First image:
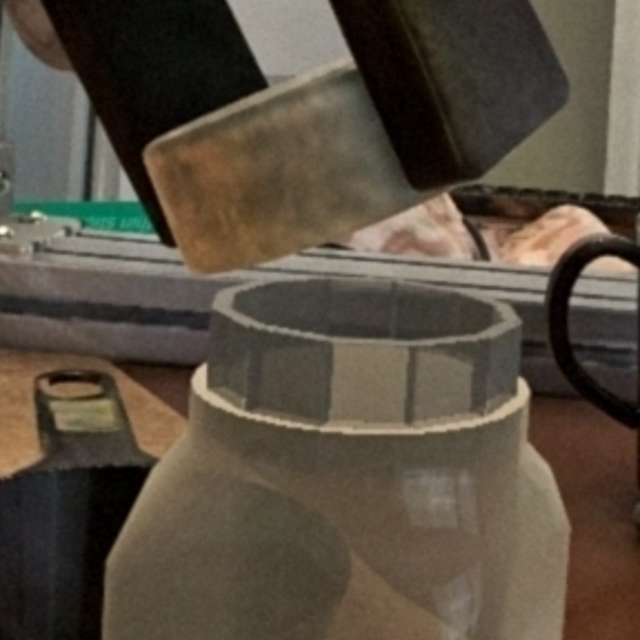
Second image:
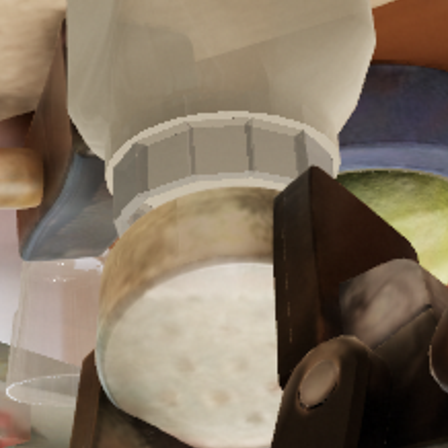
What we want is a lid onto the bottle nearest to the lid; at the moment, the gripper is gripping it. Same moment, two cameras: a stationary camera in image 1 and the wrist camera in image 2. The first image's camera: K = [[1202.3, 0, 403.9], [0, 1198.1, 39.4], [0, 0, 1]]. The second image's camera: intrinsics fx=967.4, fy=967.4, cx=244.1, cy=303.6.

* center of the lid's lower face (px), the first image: [358, 203]
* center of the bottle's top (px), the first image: [365, 305]
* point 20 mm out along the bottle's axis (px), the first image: [376, 131]
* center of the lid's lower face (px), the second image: [233, 288]
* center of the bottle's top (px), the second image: [226, 224]
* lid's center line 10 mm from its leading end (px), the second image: [237, 336]
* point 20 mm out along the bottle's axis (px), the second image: [236, 344]
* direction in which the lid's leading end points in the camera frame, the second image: [-0.06, -0.71, 0.70]
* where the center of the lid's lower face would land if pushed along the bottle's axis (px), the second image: [228, 220]
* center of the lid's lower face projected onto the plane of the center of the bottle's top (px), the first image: [352, 304]
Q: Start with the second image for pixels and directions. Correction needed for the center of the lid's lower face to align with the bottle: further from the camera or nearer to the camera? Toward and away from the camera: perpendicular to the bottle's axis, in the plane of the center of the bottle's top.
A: further
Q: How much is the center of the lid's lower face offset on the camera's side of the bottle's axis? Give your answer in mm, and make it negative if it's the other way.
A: 2
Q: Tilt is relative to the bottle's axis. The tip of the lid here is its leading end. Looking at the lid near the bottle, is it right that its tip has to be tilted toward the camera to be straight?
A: Yes
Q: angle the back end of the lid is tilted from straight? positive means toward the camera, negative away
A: +25°
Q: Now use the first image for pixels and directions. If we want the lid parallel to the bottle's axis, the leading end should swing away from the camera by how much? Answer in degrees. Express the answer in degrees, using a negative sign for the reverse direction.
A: -1
